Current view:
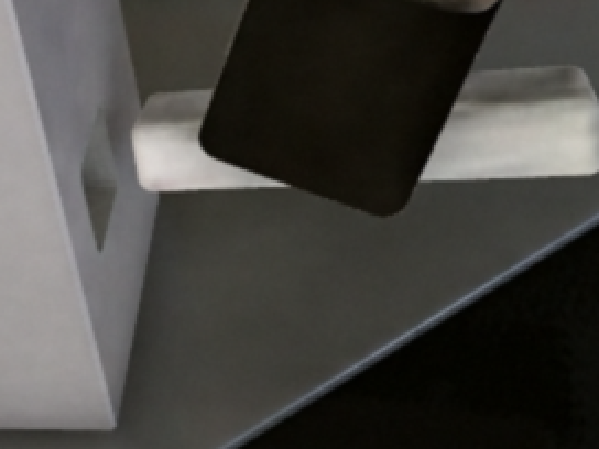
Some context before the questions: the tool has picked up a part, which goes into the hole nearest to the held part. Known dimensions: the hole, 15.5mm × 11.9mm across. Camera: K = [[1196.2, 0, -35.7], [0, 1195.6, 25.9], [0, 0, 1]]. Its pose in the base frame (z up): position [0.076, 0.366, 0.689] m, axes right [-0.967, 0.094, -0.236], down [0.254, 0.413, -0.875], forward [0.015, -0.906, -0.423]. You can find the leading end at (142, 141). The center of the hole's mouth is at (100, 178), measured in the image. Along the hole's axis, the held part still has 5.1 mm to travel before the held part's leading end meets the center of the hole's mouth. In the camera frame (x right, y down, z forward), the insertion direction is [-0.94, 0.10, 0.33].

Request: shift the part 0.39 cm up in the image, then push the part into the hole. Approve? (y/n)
No. That move goes the wrong way. Twist the part 10° counterclockwise, as seen from its back end. Shift the part 0.39 cm down in the image. Then push it straight in.

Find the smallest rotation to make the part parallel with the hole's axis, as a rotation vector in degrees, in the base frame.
[0, 0, 2]

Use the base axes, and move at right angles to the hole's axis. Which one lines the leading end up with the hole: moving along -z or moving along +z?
-z

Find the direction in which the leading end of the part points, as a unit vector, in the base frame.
[0.93, -0.37, 0.00]

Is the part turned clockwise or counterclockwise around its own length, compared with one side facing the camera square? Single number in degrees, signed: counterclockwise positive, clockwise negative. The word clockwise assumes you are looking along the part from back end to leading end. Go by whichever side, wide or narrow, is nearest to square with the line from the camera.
22

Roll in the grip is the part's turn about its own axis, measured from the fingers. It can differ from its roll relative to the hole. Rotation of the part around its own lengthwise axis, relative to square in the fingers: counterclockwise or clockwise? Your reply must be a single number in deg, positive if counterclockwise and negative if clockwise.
-2

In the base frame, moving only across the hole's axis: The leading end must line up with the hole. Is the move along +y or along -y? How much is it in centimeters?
+y, 0.26 cm

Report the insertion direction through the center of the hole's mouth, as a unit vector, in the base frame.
[0.94, -0.34, 0.00]

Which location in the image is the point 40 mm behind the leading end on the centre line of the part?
(514, 122)

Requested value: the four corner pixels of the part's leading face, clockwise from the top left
(145, 90), (155, 153), (138, 196), (127, 128)

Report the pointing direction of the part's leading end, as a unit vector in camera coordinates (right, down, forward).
[-0.93, 0.09, 0.35]

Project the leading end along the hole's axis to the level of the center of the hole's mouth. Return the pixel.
(99, 144)
